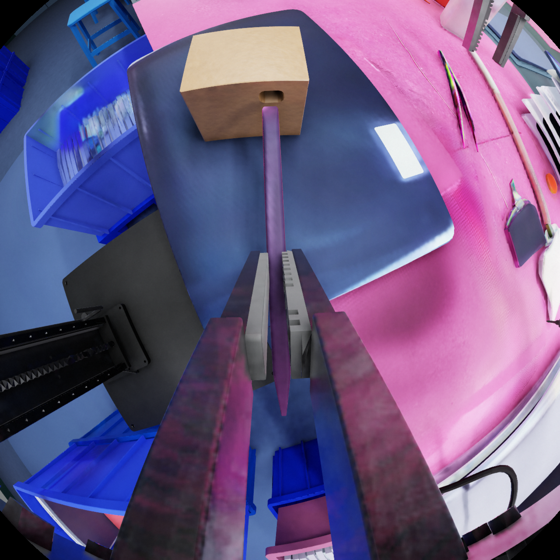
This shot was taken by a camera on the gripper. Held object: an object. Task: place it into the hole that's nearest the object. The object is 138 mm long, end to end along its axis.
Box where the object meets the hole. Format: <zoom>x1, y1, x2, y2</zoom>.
<zoom>220, 70, 320, 170</zoom>
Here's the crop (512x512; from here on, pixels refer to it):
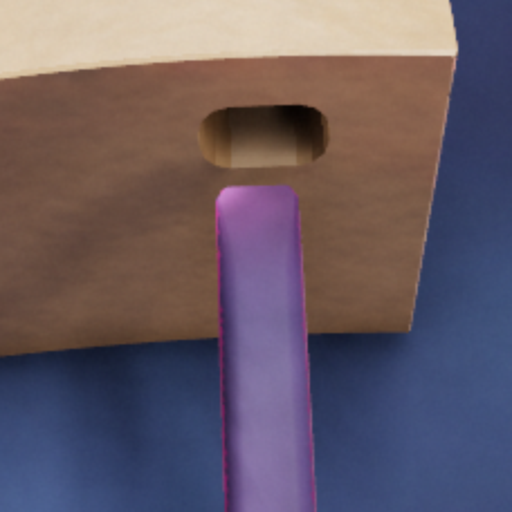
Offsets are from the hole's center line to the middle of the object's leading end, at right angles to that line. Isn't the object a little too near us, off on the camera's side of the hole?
Yes
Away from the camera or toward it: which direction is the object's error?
Toward the camera.
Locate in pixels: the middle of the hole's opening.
(264, 137)
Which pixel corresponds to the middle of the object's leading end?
(256, 188)
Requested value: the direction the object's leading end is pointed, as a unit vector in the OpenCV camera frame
[-0.05, -1.00, -0.02]
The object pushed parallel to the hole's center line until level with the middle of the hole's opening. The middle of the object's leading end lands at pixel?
(253, 125)
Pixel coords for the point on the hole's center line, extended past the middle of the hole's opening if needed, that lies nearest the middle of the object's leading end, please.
(267, 199)
